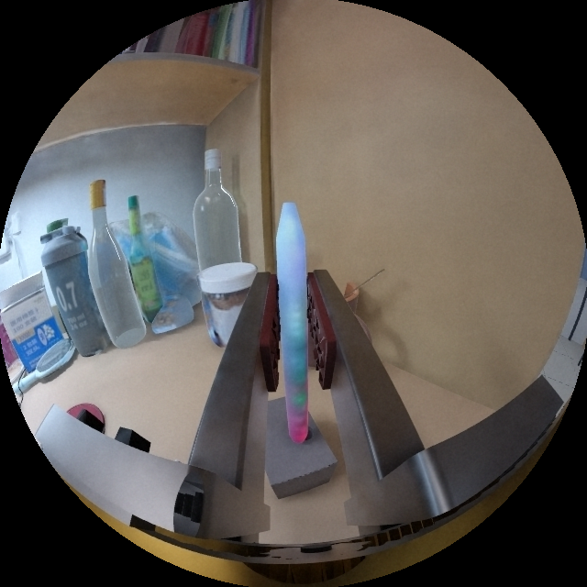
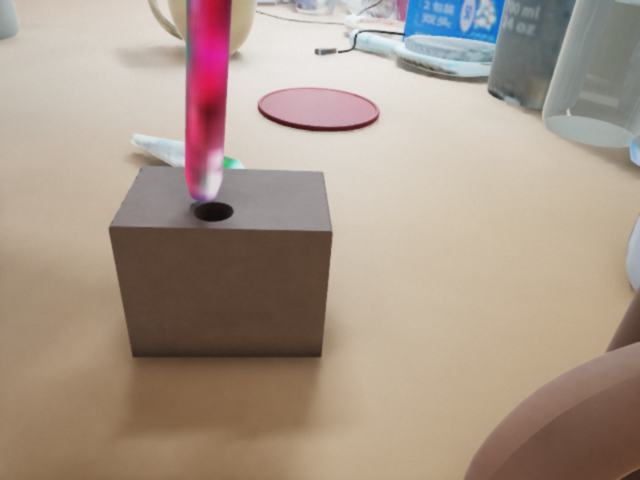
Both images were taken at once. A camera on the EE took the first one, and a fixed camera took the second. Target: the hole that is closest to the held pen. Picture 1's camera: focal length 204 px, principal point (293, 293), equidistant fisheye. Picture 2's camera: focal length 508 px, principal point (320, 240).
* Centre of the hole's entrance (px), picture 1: (304, 432)
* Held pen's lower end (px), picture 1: (298, 438)
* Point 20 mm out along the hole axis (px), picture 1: (304, 417)
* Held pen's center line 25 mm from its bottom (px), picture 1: (297, 414)
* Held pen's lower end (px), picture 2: (203, 194)
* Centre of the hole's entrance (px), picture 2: (213, 211)
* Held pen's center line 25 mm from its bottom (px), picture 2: (205, 116)
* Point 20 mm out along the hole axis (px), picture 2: (210, 149)
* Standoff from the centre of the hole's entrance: 2.7 mm
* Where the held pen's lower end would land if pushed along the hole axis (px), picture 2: (203, 202)
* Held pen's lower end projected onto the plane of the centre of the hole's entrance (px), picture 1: (298, 439)
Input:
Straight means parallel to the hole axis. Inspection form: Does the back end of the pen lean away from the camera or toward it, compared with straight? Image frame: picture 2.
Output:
The back end leans 1.8° toward the camera.
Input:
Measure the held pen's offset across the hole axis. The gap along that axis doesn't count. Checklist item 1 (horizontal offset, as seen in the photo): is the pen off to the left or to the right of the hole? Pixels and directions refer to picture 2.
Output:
Left
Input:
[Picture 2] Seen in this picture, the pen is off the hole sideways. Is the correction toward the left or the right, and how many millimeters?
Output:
Toward the right, 2.8 mm
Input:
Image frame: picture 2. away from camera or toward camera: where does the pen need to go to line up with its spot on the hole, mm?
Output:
toward camera, 5.9 mm
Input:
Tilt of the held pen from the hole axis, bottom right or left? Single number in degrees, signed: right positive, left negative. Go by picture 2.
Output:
-4.8
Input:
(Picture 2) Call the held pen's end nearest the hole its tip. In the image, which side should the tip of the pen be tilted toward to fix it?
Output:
Right
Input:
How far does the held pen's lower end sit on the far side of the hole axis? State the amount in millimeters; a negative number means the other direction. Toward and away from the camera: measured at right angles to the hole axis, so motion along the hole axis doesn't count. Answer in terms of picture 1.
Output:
-5.4
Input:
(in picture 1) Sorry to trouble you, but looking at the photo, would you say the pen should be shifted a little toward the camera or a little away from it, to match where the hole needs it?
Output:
away
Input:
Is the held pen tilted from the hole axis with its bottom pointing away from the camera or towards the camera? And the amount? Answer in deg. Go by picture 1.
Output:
5.1° towards
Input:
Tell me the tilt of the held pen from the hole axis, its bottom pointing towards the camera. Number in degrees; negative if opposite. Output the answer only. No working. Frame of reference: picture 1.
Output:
5.1
